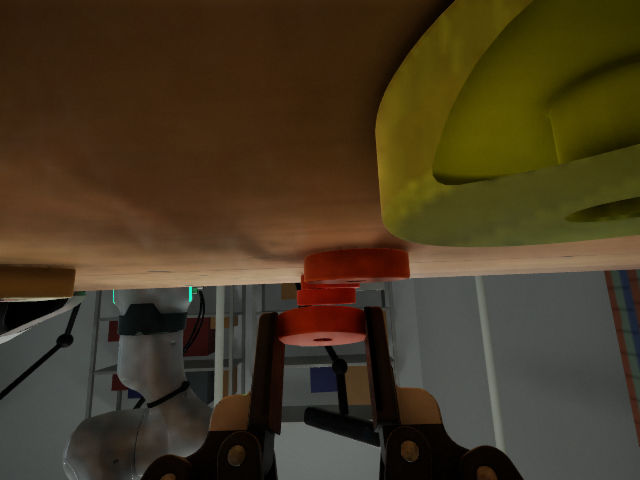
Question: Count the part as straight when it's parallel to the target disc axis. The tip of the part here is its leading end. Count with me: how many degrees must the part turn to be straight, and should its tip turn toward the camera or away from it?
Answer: 15 degrees, toward the camera.
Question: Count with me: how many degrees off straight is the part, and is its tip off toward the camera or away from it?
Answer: 15 degrees, away from the camera.
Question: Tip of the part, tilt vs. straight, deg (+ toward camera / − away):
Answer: -15°
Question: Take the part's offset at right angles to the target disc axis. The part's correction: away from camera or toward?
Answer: Toward the camera.
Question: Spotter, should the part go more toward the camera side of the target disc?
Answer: Yes
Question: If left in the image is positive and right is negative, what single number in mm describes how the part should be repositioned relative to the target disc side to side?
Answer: -13.5 mm
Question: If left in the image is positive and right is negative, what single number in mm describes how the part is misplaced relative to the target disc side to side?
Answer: +13.5 mm
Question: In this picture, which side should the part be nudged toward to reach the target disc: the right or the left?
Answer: It should be nudged toward the right.
